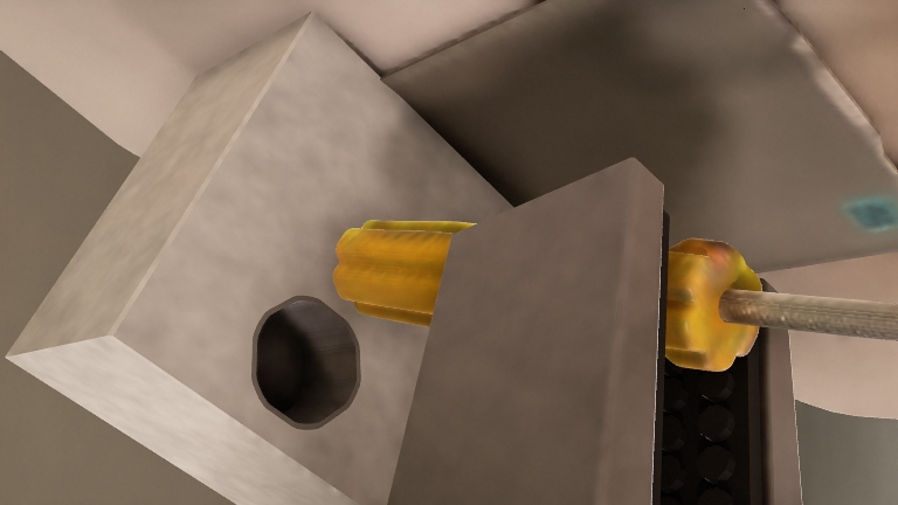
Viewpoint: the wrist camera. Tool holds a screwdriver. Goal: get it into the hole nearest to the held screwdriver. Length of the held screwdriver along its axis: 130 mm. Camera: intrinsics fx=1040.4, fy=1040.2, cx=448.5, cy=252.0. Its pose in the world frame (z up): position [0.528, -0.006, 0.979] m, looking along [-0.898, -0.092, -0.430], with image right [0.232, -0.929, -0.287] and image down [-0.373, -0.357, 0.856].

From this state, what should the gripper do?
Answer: Tilt the screwdriver's tail end 10 degrees toward the top of the picture and 6 degrees away from the viewer, pivoting on its leading end. Move the screwdriver 11.4 mm toward the bottom of the picture. Then slide it straight in.

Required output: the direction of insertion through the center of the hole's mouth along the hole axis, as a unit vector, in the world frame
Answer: [-0.87, 0.49, 0.00]

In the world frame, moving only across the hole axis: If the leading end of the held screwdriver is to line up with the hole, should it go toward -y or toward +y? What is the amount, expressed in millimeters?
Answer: 7.0 mm -y

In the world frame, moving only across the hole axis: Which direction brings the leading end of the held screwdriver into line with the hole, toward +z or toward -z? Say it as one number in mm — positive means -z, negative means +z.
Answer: -8.2

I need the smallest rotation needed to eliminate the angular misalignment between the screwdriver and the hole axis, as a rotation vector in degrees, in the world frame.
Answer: [6, 10, 2]

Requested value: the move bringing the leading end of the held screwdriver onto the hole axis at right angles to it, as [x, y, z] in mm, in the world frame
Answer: [-4.0, -7.0, 8.2]

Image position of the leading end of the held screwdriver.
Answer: (366, 265)

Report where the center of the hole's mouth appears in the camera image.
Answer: (308, 360)

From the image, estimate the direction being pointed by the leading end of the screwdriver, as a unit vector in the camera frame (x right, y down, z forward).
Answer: [-0.61, -0.04, 0.79]

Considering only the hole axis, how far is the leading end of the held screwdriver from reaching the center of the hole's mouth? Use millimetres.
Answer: 19.3 mm

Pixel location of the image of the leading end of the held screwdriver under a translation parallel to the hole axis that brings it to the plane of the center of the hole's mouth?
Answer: (285, 284)
